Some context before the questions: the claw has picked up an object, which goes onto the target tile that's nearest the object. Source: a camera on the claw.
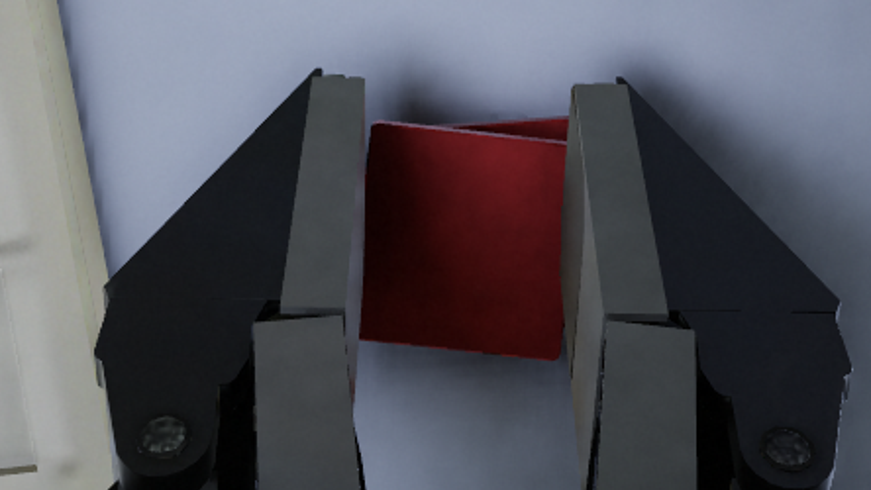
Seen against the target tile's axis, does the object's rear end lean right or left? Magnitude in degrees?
15 degrees right
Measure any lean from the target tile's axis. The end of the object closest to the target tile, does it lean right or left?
It leans left.
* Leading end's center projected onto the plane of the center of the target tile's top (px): (476, 224)
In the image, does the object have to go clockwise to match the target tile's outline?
No.
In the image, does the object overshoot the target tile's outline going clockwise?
Yes.
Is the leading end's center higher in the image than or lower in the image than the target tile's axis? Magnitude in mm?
0.5 mm higher
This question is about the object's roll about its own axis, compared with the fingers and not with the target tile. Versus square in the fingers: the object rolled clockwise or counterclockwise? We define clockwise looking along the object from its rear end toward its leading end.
Clockwise
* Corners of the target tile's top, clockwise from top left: (372, 132), (572, 117), (595, 328), (393, 336)
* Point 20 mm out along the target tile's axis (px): (442, 272)
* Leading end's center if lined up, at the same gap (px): (470, 241)
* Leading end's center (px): (464, 236)
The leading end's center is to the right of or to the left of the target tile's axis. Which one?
Left
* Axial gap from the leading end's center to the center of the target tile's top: 6.3 mm
